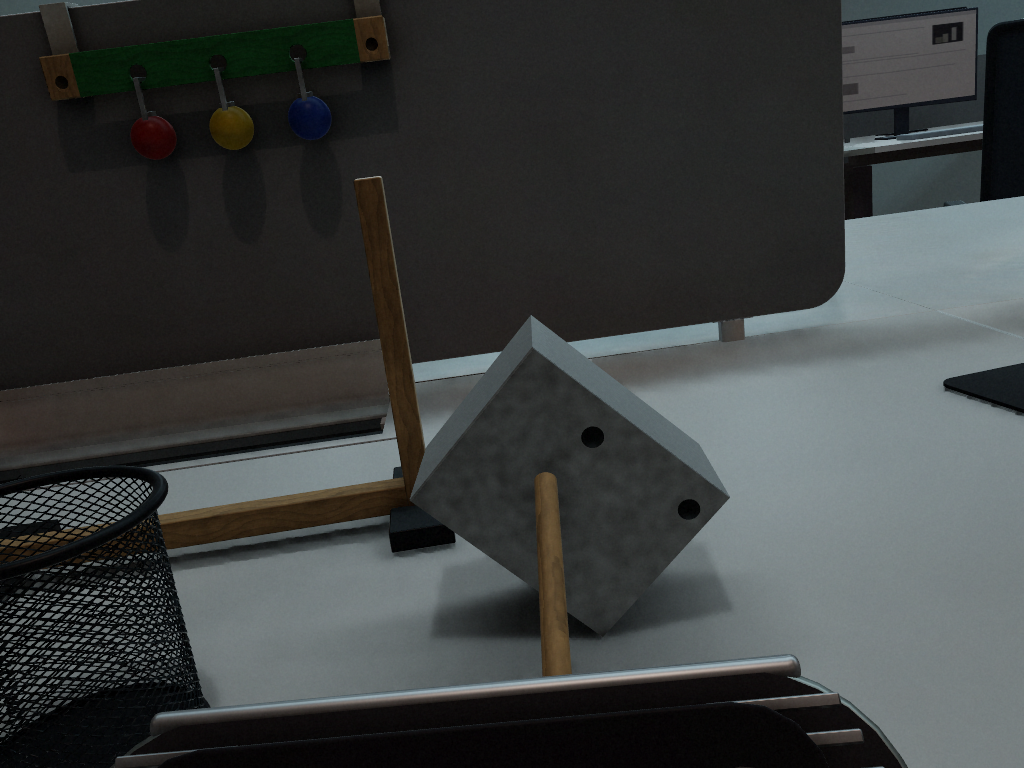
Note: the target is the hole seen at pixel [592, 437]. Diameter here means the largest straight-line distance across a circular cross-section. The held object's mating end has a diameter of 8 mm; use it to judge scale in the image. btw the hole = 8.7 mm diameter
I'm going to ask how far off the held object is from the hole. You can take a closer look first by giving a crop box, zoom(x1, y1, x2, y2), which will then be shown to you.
zoom(430, 410, 620, 600)
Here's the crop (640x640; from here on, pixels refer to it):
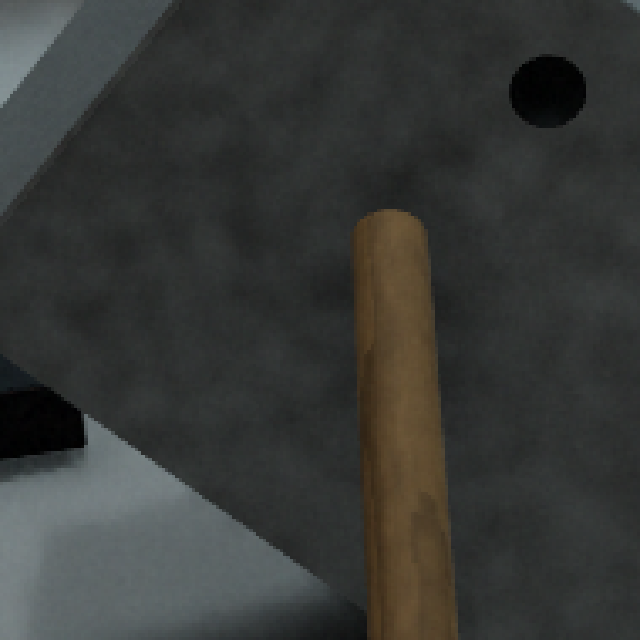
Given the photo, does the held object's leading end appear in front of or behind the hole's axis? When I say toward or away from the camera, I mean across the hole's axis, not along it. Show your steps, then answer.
Leading end at (388, 232), hole at (547, 91)
Gap along the axis ≈ 30.2 mm
Pushed straight in, it lands at (382, 134)
Its miss has a component of 18.1 px away from the viewer
Scale that way ≈ 8.3 px/mm
Offset = 18.1 / 8.3 = 2.2 mm
So: behind
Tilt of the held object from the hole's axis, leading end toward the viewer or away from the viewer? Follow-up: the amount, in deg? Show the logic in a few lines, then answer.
If it were straight, the held object would be seen about 22° from end-on
It's seen about 39° from end-on
Its tail end leans 39 - 22 = 17° away from the viewer, so its leading end points toward the viewer
So: 17° toward
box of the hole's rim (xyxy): [509, 55, 586, 128]
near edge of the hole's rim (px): (542, 55)
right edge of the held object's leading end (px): (426, 227)
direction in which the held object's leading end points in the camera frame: [-0.01, -0.54, 0.84]
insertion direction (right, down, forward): [0.01, -0.27, 0.96]
